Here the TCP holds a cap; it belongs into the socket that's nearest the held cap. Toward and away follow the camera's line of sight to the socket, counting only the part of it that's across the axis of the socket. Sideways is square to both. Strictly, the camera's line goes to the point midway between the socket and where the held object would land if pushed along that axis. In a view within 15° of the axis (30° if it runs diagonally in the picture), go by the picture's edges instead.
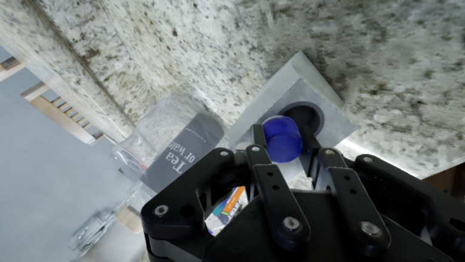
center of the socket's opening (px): (299, 123)
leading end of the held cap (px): (277, 132)
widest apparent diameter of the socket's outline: 43 px
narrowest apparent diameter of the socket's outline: 34 px
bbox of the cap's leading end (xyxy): [258, 115, 297, 147]
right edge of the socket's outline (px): (319, 117)
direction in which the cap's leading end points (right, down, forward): [0.05, -0.52, 0.85]
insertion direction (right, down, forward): [0.03, -0.54, 0.84]
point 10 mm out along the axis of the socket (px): (302, 130)
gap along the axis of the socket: 1.8 mm
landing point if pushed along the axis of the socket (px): (277, 130)
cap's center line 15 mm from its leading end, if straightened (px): (280, 143)
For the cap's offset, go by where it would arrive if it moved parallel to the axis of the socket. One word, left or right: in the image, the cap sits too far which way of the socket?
left
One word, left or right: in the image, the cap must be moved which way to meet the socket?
right
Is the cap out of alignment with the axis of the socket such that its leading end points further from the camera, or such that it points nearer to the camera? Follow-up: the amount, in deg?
1 deg further
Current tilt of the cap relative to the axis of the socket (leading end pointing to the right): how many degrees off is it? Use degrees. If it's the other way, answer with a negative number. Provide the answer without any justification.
0
